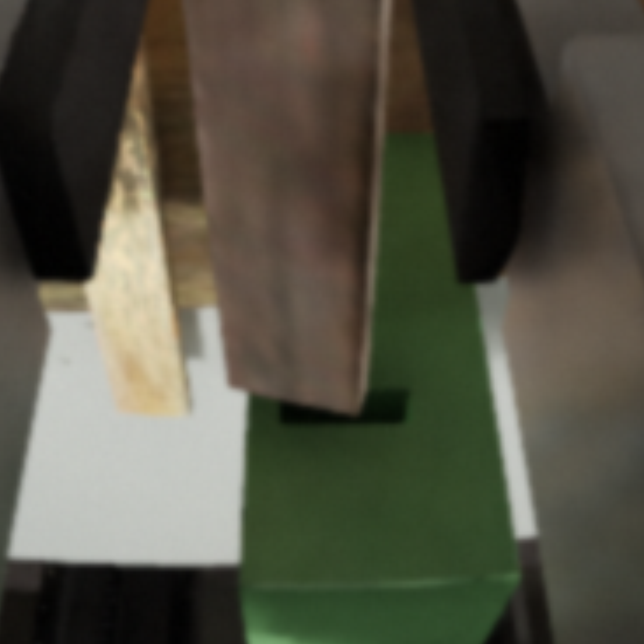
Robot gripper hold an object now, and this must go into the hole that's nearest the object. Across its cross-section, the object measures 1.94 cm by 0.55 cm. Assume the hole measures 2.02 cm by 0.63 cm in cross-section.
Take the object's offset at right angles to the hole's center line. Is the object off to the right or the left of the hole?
It's off to the left.

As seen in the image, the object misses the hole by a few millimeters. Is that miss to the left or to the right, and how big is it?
To the left, 7.3 mm

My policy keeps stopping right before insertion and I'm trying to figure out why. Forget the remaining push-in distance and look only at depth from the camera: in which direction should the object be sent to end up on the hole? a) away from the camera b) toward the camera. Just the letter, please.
a

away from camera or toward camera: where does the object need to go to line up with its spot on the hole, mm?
away from camera, 2.8 mm

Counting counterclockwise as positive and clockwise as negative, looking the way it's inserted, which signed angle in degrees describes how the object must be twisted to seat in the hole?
15°

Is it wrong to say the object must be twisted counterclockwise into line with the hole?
No
